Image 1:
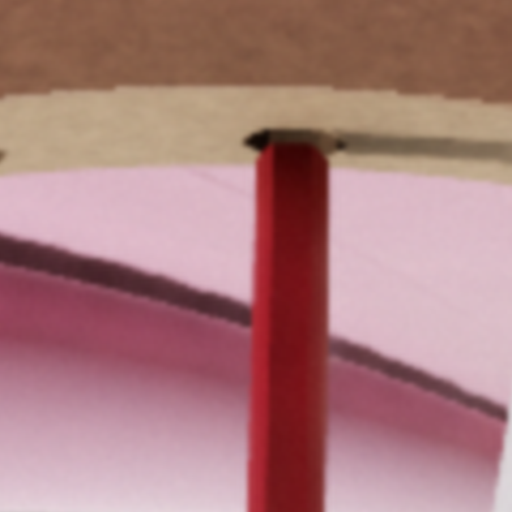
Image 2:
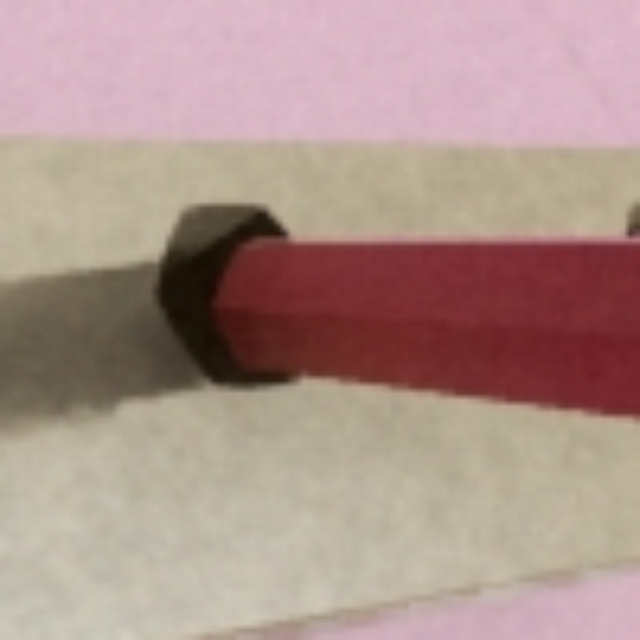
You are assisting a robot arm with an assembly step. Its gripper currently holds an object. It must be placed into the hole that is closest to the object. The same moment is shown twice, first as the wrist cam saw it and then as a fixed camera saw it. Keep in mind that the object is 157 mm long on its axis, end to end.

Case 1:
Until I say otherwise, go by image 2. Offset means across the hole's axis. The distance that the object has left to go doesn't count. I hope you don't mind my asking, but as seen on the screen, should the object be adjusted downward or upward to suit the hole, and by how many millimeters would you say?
Upward, 1.5 mm
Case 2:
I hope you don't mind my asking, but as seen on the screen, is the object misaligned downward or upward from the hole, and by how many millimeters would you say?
Downward, 1.5 mm
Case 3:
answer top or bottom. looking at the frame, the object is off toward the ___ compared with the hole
bottom
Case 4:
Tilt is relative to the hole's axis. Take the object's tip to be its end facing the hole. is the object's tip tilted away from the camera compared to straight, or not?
yes
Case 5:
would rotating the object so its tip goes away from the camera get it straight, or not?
no
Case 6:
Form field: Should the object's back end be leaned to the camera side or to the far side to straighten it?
The back end should be leaned 7° to the far side.
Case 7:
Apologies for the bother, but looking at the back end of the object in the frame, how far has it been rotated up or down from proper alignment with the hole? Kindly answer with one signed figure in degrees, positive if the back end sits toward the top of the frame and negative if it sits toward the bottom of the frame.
-16°
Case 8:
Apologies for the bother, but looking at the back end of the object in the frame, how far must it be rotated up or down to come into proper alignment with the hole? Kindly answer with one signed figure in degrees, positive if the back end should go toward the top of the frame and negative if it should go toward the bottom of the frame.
+16°
